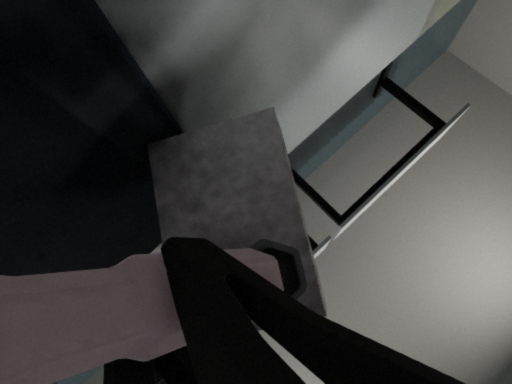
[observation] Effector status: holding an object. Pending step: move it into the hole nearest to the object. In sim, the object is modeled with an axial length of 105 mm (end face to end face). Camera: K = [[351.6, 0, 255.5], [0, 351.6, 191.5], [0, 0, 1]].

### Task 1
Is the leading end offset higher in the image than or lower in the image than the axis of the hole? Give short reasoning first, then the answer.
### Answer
Leading end at (256, 280), hole at (269, 276)
Gap along the axis ≈ 26.4 mm
Pushed straight in, it lands at (268, 277)
Its miss has a component of 1.6 px down in the image
Scale that way ≈ 2.44 px/mm
Offset = 1.6 / 2.44 = 0.7 mm
Final answer: Lower
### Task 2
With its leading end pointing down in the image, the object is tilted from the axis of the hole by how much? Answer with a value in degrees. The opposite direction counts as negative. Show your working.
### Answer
Leading end at (256, 280)
50 mm back along its center line: (150, 303)
If it were straight, that would be at (212, 289)
The difference has a component of 16.4 px down in the image
At about 4.74 px/mm, that's 16.4 / 4.74 = 3.5 mm
Its tail end leans asin(3.5 / 50) = 4° that way, so its leading end points up in the image
Final answer: -4
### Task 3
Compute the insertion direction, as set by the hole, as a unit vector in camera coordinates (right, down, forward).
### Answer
[0.19, 0.20, 0.96]
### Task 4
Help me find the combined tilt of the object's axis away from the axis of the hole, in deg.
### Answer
18
